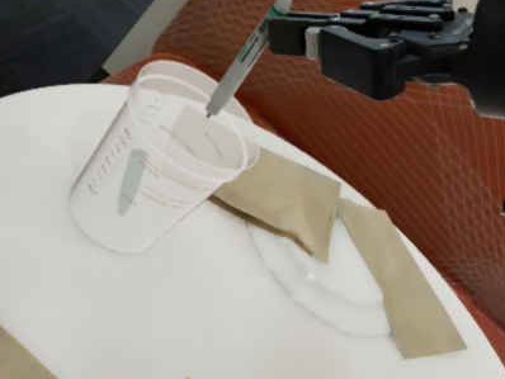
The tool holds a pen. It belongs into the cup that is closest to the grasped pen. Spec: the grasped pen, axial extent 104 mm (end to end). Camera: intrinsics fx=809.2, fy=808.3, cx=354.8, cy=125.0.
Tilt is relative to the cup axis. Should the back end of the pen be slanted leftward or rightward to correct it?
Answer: It should be slanted rightward.
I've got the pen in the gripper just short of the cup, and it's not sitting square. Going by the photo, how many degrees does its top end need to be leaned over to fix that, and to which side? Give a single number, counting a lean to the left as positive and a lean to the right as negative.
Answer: -6°
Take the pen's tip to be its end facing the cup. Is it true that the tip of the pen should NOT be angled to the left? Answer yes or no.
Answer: no
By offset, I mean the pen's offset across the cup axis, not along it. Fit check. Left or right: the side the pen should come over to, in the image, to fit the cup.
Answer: Left
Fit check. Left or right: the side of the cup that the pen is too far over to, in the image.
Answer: Right
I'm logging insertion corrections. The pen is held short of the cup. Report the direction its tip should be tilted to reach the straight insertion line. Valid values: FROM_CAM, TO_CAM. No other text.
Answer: TO_CAM
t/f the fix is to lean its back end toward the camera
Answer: false
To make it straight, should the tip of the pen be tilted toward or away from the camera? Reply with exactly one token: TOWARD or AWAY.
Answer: TOWARD
